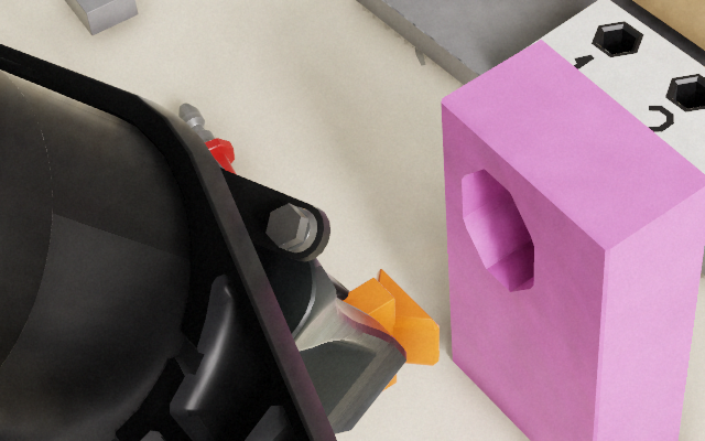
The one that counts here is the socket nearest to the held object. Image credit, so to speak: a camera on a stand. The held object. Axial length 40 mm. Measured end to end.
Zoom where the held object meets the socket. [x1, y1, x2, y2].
[330, 141, 630, 441]
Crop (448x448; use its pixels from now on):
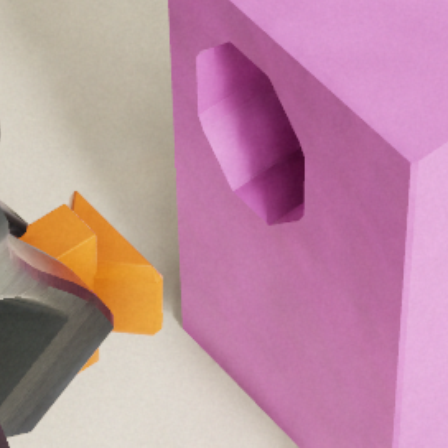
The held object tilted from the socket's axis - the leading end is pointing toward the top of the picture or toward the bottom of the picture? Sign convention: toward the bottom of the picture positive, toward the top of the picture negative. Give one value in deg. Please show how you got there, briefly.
Leading end at (120, 259)
10 mm back along its center line: (62, 296)
If it were straight, that would be at (61, 297)
The difference has a component of 1.0 px toward the top of the picture
At about 7.45 px/mm, that's 1.0 / 7.45 = 0.1 mm
Its tail end leans asin(0.1 / 10) = 1° that way, so its leading end points toward the bottom of the picture
Final answer: 1
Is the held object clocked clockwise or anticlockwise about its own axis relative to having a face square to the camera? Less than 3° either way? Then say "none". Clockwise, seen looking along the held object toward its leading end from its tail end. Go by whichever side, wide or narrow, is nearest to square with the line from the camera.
anticlockwise
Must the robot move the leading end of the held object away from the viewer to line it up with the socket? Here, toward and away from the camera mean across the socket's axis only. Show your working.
Leading end at (120, 259), socket at (249, 136)
Gap along the axis ≈ 22.8 mm
Pushed straight in, it lands at (251, 175)
Its miss has a component of 20.4 px away from the viewer
Scale that way ≈ 2.87 px/mm
Offset = 20.4 / 2.87 = 7.1 mm
Final answer: no
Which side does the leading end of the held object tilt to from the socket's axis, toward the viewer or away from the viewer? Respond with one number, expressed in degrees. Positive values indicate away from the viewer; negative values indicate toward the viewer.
2
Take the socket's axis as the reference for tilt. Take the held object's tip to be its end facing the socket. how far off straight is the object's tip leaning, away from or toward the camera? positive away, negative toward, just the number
+2°
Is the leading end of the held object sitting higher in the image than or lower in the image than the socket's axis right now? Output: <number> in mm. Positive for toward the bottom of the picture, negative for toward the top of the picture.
4.6
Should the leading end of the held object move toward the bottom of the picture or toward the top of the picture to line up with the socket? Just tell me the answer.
up
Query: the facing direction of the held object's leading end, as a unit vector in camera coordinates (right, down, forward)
[0.80, -0.47, 0.37]
